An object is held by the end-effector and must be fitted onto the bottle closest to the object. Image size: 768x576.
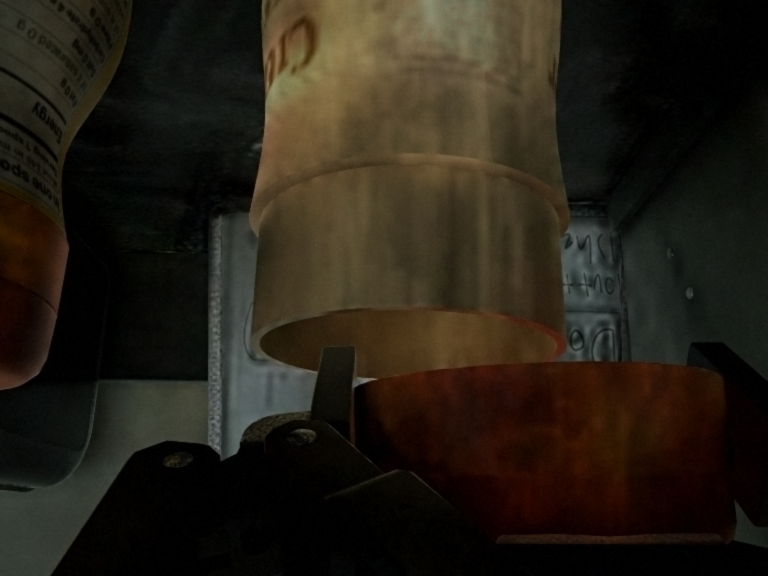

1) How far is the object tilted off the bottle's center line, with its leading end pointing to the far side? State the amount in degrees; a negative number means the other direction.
-4

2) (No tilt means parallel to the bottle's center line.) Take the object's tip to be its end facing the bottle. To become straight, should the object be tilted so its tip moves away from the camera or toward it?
It should be tilted so its tip moves away from the camera.

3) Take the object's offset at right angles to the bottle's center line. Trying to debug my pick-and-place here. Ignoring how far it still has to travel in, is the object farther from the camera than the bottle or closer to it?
Closer

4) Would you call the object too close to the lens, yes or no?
Yes

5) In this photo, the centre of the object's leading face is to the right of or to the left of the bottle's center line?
Right

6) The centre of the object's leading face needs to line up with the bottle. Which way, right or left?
Left

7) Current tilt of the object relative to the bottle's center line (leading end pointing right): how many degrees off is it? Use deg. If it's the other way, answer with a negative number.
-1

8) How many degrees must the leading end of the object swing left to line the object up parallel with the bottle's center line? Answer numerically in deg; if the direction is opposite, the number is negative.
-1

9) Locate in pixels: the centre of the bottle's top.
(406, 352)

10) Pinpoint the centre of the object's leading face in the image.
(528, 389)

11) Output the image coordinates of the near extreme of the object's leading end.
(546, 360)

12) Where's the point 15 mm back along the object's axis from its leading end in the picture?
(532, 461)

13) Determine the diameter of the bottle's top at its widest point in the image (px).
317

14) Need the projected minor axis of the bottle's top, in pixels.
75

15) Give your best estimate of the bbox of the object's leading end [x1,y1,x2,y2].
[350, 360, 722, 406]

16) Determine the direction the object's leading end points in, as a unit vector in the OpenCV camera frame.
[-0.01, -0.97, 0.26]

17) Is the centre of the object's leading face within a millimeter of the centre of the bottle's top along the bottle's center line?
No

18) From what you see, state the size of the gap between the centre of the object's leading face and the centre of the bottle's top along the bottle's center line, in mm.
8.9

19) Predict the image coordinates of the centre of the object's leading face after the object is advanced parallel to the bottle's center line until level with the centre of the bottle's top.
(526, 348)

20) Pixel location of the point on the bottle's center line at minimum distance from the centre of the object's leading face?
(406, 391)

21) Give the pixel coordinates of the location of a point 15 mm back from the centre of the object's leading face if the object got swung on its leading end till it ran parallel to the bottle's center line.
(531, 461)

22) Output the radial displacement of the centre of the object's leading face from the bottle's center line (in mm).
26.2
